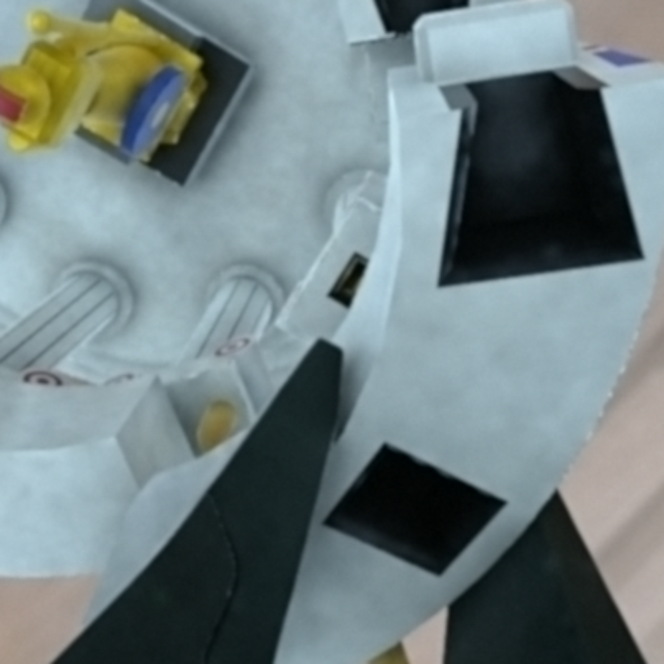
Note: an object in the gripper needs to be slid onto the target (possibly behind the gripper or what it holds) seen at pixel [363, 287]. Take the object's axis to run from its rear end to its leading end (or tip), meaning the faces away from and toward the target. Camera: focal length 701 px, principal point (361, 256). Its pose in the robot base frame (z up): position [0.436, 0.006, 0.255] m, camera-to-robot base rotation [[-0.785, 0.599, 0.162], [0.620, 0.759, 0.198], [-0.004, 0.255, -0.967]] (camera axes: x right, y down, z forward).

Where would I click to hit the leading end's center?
(363, 353)

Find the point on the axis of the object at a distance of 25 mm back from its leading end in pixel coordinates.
(365, 460)

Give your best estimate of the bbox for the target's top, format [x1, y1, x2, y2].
[281, 197, 449, 372]

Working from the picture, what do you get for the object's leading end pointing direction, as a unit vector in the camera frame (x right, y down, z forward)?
[0.00, -0.42, 0.91]

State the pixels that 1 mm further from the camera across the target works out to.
4.4

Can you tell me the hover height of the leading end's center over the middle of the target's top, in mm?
41.3 mm

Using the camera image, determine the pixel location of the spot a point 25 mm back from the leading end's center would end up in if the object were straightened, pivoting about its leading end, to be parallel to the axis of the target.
(363, 431)

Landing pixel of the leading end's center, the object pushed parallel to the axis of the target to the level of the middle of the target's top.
(364, 278)

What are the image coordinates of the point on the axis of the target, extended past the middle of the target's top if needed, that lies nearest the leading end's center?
(363, 365)

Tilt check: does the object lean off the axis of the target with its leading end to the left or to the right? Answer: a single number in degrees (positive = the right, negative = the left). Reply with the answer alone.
0

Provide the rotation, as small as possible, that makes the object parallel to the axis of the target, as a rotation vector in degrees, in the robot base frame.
[8, -6, 0]

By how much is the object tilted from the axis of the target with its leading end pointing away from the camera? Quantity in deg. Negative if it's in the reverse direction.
-10

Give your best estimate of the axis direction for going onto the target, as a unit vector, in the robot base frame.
[0.00, 0.00, -1.00]

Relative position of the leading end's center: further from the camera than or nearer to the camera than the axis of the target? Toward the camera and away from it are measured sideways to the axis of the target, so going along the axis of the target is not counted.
Nearer

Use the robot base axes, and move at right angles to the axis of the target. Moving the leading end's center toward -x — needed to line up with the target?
No

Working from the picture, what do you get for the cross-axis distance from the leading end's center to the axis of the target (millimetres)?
2.0 mm
